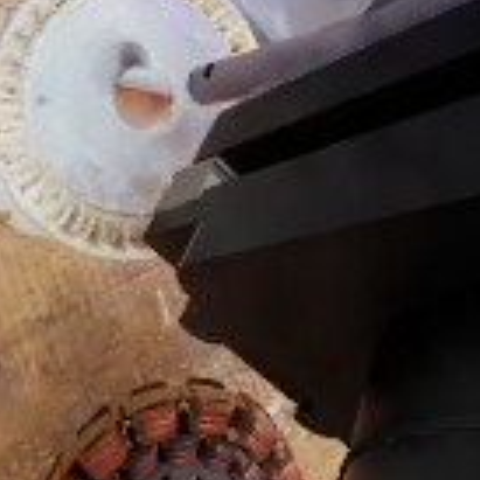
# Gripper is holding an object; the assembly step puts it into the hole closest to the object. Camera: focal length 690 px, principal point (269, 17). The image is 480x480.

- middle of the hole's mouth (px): (145, 98)
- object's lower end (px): (204, 86)
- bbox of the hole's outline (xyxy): [113, 65, 174, 131]
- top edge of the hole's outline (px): (137, 66)
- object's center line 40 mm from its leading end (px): (271, 68)
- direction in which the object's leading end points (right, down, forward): [-0.56, 0.21, 0.80]

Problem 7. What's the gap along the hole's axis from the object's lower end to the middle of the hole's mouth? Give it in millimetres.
Hard to tell at this size: about 47 to 77 mm. A closer look would help.
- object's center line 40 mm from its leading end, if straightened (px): (272, 70)

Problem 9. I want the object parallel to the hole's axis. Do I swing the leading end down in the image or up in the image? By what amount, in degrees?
up, 1 deg

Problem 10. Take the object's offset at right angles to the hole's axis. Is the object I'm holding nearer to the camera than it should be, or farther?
It's nearer than it should be.

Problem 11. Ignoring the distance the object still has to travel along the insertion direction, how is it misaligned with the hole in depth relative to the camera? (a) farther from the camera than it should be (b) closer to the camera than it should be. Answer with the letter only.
b
